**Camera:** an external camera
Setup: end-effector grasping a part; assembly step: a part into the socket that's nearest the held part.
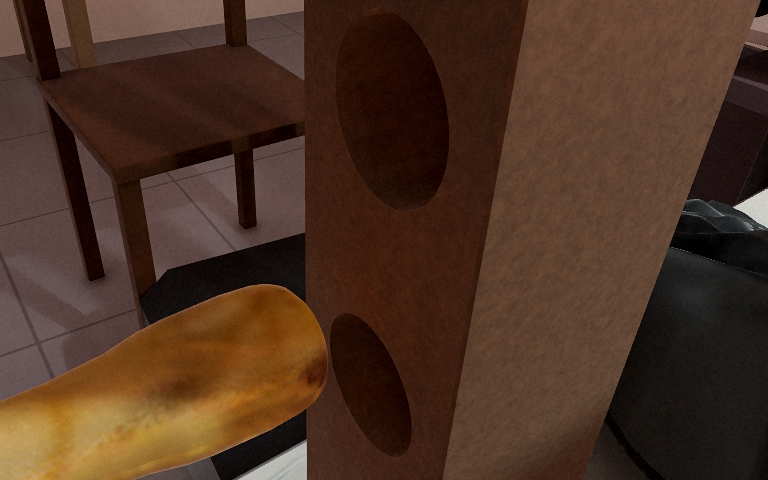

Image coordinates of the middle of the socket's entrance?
[367, 384]
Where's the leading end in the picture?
[310, 333]
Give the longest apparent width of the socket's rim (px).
154 px
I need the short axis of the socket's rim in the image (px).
60 px
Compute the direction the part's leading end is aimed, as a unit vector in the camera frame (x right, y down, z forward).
[0.79, -0.29, 0.55]
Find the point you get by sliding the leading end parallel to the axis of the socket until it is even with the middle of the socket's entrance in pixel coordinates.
[353, 316]
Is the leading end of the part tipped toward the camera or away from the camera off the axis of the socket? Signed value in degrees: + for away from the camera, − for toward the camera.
+4
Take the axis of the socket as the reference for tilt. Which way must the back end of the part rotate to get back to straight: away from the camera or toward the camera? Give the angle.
Away from the camera, 4°
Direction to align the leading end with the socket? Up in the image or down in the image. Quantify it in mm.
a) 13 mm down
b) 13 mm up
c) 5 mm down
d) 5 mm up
a
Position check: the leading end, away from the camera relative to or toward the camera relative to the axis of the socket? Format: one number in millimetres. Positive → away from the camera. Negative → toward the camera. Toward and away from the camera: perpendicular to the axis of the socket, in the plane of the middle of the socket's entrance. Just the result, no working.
-6
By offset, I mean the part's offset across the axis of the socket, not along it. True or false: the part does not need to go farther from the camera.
False
